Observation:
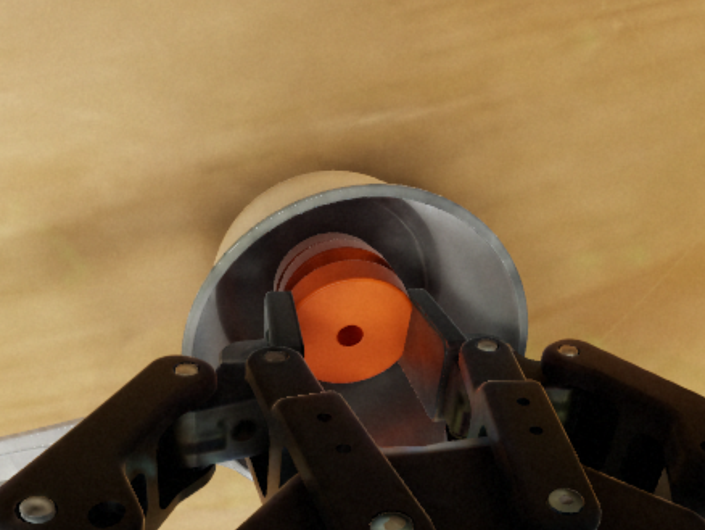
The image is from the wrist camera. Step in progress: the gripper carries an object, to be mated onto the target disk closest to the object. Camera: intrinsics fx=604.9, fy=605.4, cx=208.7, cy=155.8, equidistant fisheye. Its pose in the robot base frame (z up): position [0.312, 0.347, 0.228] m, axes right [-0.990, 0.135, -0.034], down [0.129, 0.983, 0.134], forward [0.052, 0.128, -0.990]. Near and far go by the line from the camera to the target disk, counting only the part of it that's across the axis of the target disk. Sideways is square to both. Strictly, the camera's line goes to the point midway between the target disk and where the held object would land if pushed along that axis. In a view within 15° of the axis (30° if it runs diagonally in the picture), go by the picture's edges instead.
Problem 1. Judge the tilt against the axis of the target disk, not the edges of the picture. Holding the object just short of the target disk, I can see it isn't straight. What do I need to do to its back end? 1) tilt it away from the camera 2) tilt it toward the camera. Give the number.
2

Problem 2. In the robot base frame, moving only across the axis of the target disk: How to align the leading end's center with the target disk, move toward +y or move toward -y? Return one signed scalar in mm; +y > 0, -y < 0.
0

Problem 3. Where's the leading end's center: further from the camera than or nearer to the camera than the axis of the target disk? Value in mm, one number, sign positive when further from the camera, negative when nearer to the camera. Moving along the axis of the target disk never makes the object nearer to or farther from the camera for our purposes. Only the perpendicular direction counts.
0

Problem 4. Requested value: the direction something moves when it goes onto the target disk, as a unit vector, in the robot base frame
[0.00, 0.00, -1.00]

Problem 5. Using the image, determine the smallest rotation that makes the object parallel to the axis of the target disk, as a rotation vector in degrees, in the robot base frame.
[14, -1, 0]

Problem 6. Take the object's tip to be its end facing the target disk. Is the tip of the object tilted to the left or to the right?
The tip is tilted to the right.

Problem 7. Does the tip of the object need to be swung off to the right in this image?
No.
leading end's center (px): (345, 313)
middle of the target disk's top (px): (342, 307)
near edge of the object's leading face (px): (321, 265)
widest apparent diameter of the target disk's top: 126 px
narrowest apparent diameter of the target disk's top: 112 px
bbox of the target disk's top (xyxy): [281, 248, 402, 363]
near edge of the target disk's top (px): (317, 254)
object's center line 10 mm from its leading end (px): (351, 335)
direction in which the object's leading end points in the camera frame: [0.03, -0.36, 0.93]
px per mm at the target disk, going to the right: 3.4
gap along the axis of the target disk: 5 mm
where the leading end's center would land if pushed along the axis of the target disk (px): (342, 307)
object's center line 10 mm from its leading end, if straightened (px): (351, 327)
